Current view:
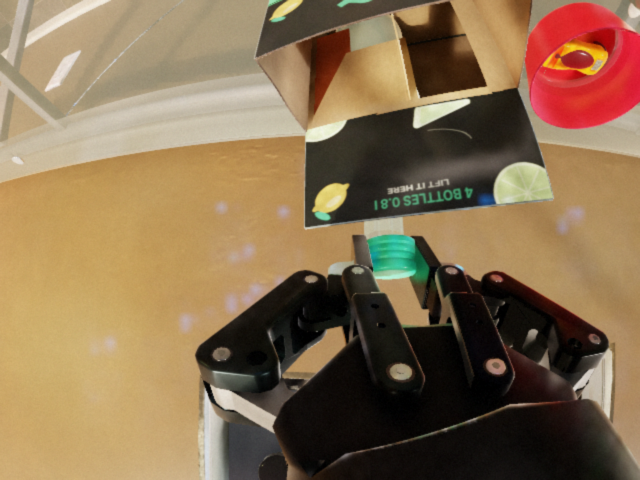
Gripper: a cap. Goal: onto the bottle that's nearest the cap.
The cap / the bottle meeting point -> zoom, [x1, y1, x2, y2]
[330, 200, 430, 300]
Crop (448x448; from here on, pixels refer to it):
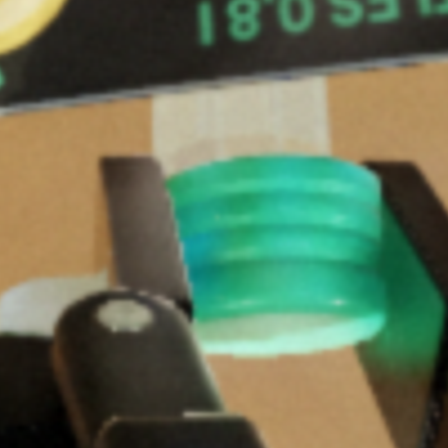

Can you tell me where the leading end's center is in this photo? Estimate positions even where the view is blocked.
(267, 187)

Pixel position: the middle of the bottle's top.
(243, 159)

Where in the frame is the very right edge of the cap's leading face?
(381, 182)

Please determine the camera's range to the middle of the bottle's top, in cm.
16.3 cm

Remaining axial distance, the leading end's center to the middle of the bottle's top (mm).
2.4 mm

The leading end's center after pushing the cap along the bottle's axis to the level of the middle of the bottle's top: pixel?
(266, 167)

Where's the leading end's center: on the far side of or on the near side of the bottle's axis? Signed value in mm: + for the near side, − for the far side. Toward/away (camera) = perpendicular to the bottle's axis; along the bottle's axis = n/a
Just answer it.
-3.0
